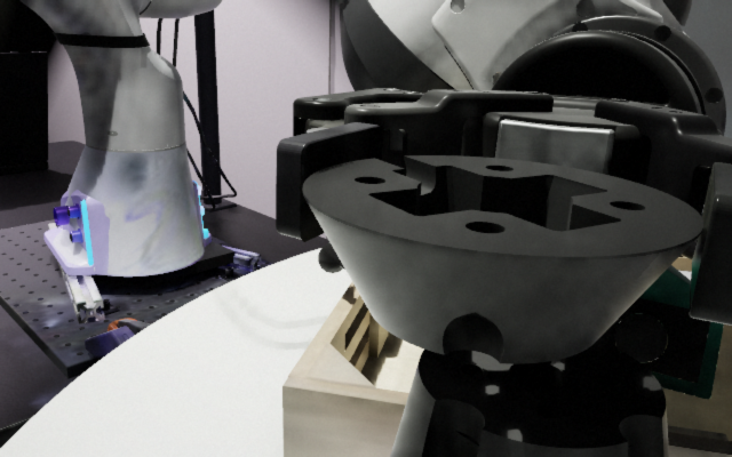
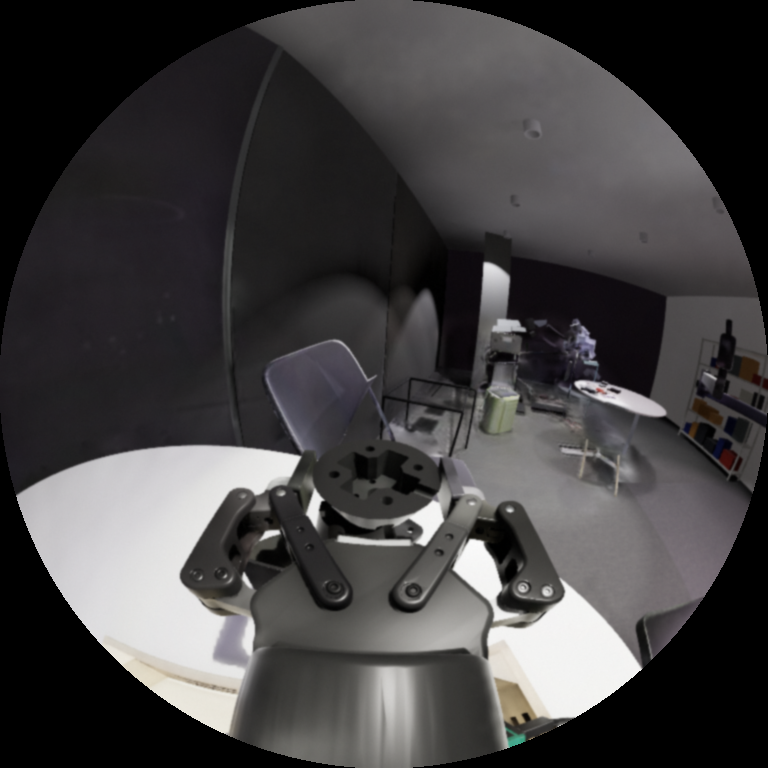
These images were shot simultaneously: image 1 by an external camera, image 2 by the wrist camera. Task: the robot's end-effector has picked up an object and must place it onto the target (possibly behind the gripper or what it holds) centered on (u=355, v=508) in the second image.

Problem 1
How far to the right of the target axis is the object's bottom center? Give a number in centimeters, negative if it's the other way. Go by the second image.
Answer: 1.32
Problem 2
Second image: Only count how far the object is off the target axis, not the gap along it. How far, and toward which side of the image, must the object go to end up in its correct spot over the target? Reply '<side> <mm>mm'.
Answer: left 13.2mm
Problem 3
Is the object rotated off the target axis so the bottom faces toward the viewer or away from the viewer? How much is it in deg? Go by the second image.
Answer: away, 1°
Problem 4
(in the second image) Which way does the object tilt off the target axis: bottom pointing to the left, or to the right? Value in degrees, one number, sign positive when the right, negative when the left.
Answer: 1
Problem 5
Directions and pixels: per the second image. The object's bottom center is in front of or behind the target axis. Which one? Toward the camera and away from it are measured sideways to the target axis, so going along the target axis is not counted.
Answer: in front
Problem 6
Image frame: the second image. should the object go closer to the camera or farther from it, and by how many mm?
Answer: farther from the camera, 3.6 mm
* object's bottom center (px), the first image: (481,308)
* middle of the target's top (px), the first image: (537,374)
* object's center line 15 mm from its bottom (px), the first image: (488,239)
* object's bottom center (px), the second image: (375,501)
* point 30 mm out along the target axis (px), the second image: (355,472)
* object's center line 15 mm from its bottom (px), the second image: (376,484)
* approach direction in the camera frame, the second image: [-0.06, 0.95, 0.30]
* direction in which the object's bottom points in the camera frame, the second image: [-0.05, 0.95, 0.32]
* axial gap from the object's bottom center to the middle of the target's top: 1.01 cm
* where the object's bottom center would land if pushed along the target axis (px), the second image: (375,512)
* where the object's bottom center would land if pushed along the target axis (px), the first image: (477,352)
